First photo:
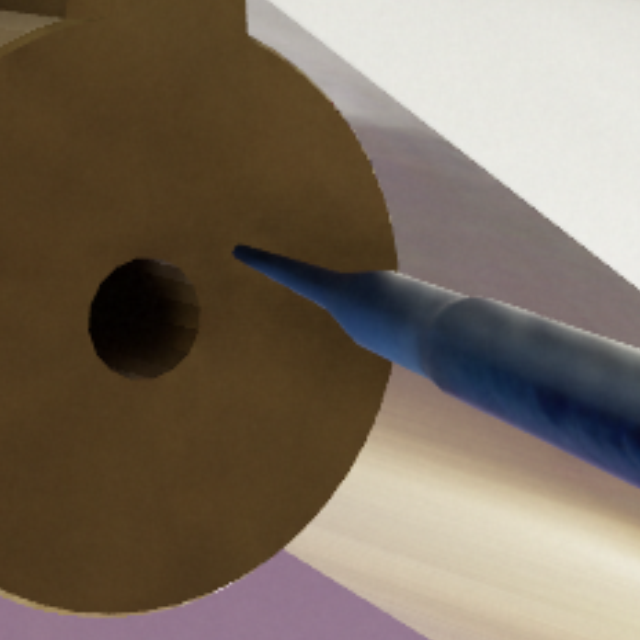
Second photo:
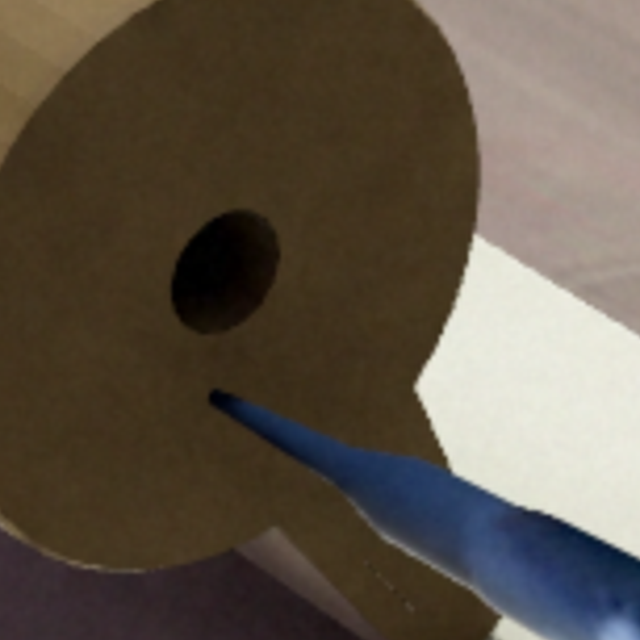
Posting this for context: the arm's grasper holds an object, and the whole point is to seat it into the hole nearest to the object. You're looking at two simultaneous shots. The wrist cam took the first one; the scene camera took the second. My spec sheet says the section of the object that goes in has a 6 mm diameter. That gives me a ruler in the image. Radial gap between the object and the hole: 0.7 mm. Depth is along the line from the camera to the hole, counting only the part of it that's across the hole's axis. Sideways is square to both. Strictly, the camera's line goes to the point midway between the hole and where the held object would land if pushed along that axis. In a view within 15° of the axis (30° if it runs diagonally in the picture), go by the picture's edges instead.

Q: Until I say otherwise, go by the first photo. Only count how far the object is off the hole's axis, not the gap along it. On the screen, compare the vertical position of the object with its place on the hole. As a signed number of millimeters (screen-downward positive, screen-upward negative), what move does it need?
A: +5.4 mm
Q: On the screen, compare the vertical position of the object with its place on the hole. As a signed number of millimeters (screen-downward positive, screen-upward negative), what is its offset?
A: -5.4 mm
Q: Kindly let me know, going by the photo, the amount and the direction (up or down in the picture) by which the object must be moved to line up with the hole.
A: Down, 5.4 mm
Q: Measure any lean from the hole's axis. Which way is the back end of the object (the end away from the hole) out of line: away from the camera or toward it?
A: Toward it
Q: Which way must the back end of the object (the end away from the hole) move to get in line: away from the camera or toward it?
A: Away from the camera
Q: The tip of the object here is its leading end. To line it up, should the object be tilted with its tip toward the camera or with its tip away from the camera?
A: Tilt it 2° with its tip toward the camera.
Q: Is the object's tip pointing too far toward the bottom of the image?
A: No
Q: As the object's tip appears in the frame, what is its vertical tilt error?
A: Tip tilted up
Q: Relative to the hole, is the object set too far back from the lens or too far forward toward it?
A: Too far back from the lens, 4.1 mm.
